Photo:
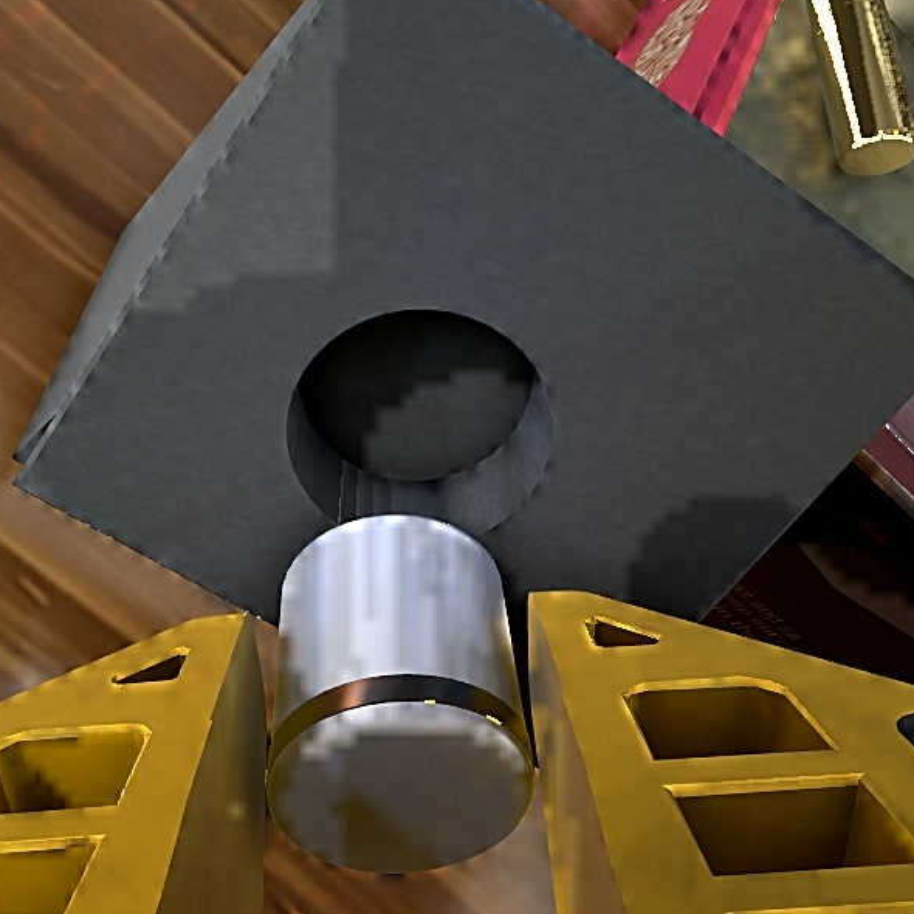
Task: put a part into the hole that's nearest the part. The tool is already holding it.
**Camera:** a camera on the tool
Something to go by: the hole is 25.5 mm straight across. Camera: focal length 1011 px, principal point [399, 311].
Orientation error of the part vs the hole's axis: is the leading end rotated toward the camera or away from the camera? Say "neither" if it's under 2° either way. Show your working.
Leading end at [392, 591]
20 mm back along its center line: [400, 778]
If it were straight, that would be at [394, 743]
The difference has a component of 39.5 px away from the camera
At about 9.64 px/mm, that's 39.5 / 9.64 = 4.1 mm
Its tail end leans asin(4.1 / 20) = 12° that way, so its leading end points toward the camera
Answer: Toward
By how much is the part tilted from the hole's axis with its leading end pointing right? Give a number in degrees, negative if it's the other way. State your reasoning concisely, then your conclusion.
Leading end at [392, 591]
20 mm back along its center line: [400, 778]
If it were straight, that would be at [394, 743]
The difference has a component of 4.8 px right
At about 12.33 px/mm, that's 4.8 / 12.33 = 0.4 mm
Its tail end leans asin(0.4 / 20) = 1° that way, so its leading end points left
Answer: -1
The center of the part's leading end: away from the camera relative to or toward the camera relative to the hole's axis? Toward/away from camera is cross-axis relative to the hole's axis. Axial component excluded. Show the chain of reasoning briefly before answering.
Leading end at [392, 591], hole at [419, 434]
Gap along the axis ≈ 2.7 mm
Pushed straight in, it lands at [391, 575]
Its miss has a component of 139.8 px away from the camera
Scale that way ≈ 8.83 px/mm
Offset = 139.8 / 8.83 = 15.8 mm
Answer: Away
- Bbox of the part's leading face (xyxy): [282, 510, 500, 663]
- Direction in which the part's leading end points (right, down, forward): [-0.04, -0.53, 0.84]
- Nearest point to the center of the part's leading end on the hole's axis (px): [420, 447]
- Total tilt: 12°
